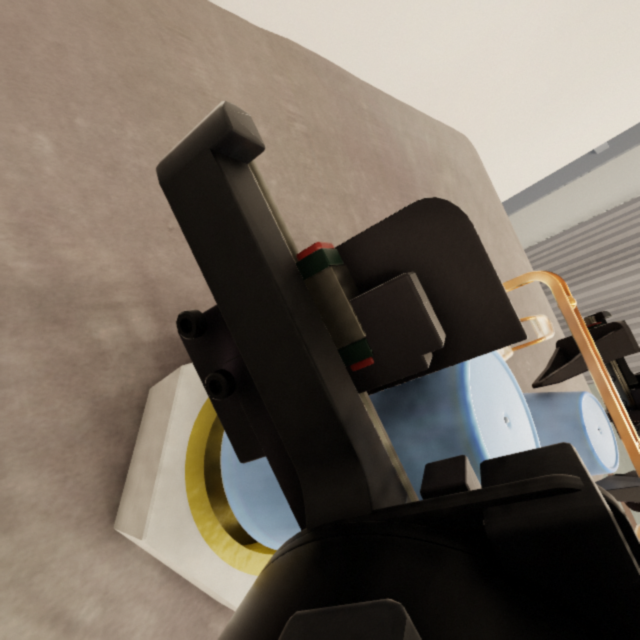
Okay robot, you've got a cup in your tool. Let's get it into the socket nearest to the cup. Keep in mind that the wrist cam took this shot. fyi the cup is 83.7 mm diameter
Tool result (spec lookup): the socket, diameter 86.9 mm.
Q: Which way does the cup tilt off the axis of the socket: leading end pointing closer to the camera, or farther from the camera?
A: Closer
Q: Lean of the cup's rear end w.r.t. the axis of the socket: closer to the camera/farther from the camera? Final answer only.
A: Farther
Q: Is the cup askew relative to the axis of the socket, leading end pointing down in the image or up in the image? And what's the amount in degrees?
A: Down, 1°
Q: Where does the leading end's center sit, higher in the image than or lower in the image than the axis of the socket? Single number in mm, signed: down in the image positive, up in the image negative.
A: -0.9
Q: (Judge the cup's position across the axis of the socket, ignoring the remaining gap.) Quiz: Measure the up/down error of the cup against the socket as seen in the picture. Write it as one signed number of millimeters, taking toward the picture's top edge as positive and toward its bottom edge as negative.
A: +0.9 mm
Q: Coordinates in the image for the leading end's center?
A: (292, 453)
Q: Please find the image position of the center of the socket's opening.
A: (283, 456)
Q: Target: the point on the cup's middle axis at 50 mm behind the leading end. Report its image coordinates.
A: (369, 441)
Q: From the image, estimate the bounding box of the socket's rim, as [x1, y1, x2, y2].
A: [204, 376, 344, 554]
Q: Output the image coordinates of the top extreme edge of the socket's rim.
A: (278, 376)
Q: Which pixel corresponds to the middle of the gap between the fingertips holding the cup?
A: (451, 413)
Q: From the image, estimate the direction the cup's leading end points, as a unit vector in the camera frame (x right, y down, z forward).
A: [-0.70, 0.34, 0.63]
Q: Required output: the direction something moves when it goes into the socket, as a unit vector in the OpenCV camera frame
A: [-0.62, 0.34, 0.71]
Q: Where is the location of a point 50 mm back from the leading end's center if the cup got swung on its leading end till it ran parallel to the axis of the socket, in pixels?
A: (361, 446)
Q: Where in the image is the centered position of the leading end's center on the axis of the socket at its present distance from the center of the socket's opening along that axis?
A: (293, 455)
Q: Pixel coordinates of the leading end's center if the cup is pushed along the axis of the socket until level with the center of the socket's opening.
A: (283, 454)
